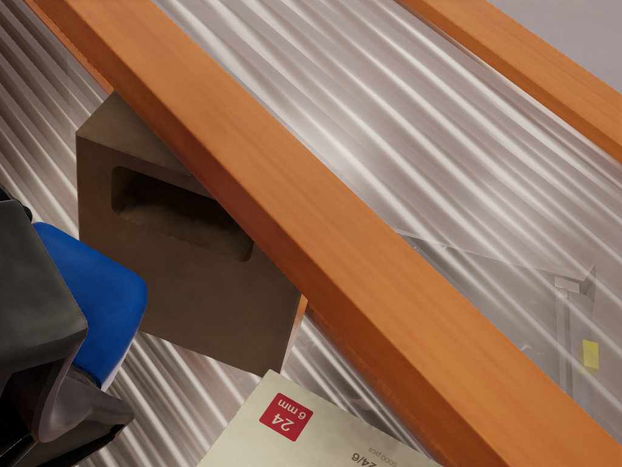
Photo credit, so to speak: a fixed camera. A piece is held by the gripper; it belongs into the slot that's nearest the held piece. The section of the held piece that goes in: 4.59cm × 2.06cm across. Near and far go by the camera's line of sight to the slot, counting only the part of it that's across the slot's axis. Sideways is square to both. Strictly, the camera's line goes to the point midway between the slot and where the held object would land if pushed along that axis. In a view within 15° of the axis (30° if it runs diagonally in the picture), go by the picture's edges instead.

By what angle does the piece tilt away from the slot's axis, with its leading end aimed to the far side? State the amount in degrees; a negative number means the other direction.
1
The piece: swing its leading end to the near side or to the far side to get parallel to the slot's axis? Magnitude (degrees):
Near side, 1 degree
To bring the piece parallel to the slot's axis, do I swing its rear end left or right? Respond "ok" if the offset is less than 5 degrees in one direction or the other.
ok
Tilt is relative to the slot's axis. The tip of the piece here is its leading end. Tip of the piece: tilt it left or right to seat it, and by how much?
Left by 2°
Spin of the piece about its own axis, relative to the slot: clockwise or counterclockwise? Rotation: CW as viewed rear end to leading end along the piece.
Clockwise
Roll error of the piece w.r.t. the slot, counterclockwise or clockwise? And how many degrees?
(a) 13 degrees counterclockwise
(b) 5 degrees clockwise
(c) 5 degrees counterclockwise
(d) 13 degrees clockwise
d
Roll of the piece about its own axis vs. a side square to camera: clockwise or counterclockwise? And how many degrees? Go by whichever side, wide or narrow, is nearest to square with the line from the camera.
Counterclockwise, 13 degrees
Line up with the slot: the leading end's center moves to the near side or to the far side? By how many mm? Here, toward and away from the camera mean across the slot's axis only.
Near side, 9.7 mm
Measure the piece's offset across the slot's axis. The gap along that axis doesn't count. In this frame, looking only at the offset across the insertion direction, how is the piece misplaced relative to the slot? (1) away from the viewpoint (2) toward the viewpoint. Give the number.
1
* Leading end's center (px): (89, 265)
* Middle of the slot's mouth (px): (182, 215)
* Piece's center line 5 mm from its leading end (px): (80, 277)
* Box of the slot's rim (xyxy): [111, 162, 259, 265]
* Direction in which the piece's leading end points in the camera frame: [0.32, -0.61, 0.73]
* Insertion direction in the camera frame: [0.30, -0.64, 0.71]
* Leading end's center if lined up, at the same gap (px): (141, 275)
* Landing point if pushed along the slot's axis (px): (133, 207)
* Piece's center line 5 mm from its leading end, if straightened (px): (80, 277)
